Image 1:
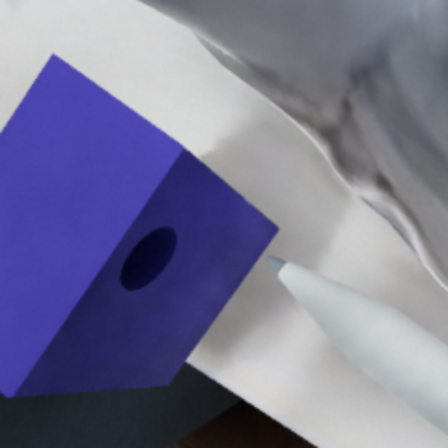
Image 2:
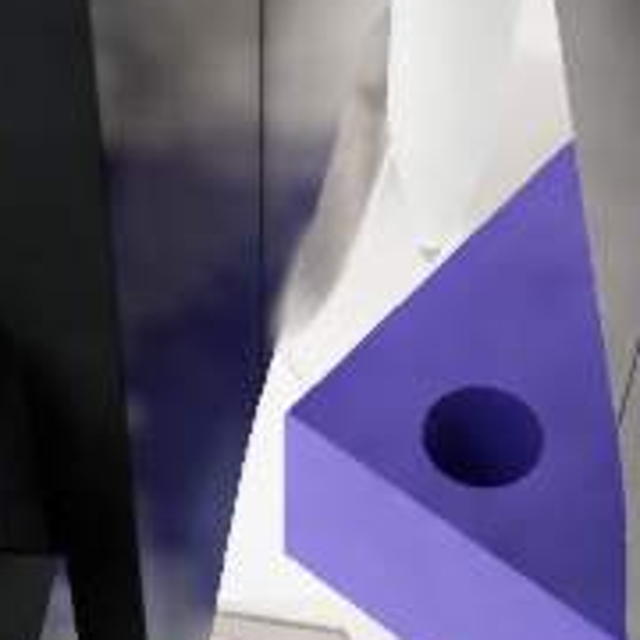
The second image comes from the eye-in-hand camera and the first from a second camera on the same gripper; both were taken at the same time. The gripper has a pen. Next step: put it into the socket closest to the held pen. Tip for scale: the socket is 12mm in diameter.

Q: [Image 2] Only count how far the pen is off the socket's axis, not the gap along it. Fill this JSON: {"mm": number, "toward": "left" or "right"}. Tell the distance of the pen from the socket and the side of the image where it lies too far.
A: {"mm": 7.3, "toward": "left"}

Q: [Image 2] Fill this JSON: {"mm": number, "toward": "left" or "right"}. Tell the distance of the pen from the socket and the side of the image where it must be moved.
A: {"mm": 7.3, "toward": "right"}

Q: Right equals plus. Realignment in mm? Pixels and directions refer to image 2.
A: 7.3 mm

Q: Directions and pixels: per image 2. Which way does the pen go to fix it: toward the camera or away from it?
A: Toward the camera, 9.3 mm.

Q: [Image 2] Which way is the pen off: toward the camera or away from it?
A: Away from the camera, 9.3 mm.

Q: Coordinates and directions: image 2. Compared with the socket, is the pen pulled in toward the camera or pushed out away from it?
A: Pushed out
